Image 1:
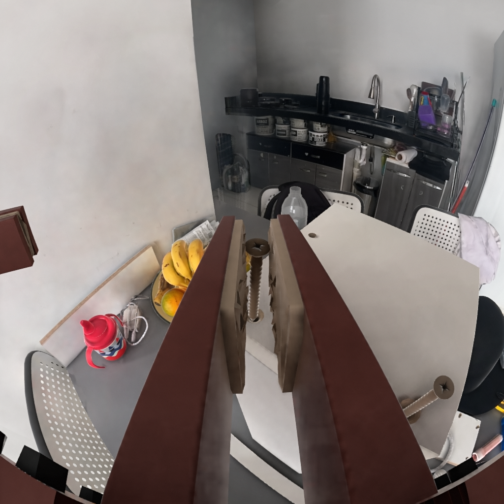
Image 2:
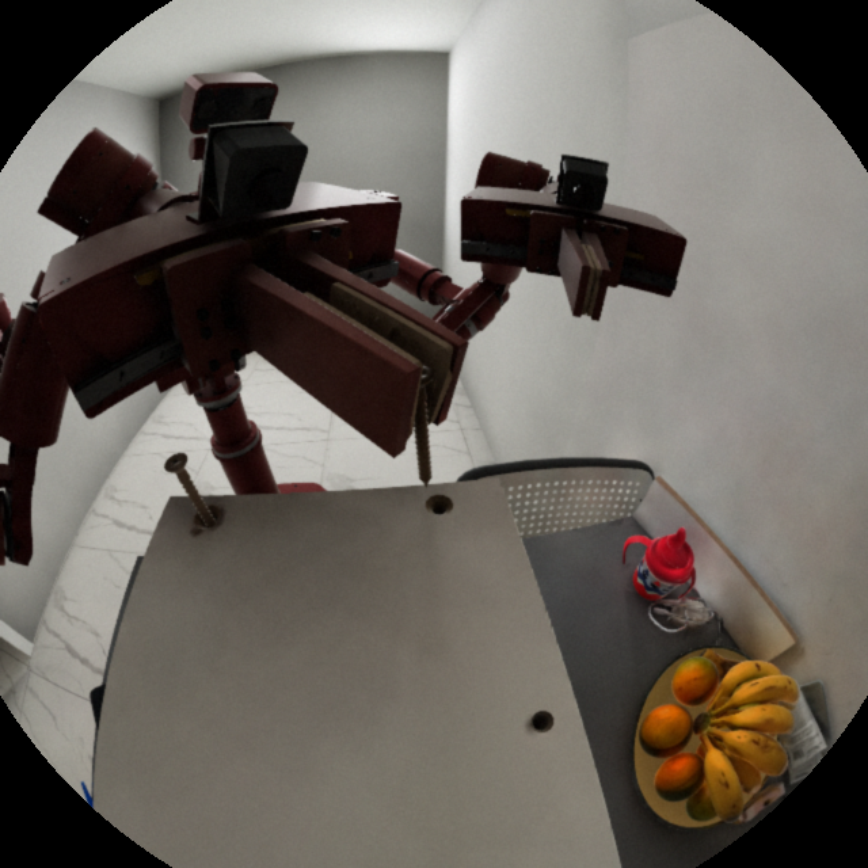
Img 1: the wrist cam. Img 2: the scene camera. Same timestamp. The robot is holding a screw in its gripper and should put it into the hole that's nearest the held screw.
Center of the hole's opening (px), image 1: (254, 315)
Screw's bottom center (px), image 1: (252, 322)
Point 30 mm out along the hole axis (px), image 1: (250, 258)
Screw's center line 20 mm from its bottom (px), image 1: (254, 286)
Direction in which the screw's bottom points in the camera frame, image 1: [-0.04, 0.77, 0.64]
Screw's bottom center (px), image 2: (426, 487)
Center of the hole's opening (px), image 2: (439, 504)
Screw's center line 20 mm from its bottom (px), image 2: (421, 433)
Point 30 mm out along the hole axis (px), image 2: (443, 414)
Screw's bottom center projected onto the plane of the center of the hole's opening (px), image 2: (426, 494)
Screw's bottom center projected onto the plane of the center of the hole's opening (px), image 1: (252, 326)
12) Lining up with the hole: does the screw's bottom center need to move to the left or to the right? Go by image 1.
Right
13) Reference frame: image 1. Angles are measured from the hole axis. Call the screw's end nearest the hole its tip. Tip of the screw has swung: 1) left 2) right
1
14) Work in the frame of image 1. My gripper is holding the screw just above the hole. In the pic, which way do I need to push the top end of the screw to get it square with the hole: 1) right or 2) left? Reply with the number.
2
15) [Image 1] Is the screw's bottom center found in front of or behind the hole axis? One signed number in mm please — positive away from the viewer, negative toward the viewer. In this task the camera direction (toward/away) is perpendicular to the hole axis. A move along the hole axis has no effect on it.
-5
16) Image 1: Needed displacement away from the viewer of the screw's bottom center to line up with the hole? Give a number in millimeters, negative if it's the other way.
+5
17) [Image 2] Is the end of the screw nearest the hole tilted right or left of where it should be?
right
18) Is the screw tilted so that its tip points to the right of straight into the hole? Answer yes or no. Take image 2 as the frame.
yes
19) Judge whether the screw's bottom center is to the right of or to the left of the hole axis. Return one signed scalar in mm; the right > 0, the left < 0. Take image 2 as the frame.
-4
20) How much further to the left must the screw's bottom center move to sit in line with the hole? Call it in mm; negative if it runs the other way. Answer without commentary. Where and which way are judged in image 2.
-4
